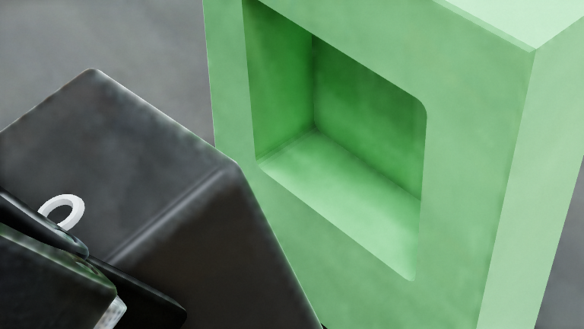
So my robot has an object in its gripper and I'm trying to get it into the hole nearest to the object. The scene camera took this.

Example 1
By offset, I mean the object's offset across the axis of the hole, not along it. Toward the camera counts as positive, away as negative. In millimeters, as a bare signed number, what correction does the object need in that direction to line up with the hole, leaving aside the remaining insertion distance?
-4.0
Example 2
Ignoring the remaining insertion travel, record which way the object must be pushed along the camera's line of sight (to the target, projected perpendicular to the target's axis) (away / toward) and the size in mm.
Away, 4.0 mm
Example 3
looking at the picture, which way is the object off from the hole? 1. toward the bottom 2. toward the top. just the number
2
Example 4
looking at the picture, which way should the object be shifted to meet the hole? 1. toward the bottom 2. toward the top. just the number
1
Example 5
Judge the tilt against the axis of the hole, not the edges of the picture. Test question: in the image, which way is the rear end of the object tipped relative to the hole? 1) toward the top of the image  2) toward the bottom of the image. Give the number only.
2
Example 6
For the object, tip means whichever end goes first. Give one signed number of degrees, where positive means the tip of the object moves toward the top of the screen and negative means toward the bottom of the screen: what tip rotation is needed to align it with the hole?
-6
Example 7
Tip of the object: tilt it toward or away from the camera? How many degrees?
Away, 11°
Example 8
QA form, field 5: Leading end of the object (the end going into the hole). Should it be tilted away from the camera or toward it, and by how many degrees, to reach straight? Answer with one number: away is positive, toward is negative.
11°
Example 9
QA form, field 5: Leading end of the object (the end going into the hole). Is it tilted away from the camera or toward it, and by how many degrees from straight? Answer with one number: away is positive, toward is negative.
-11°
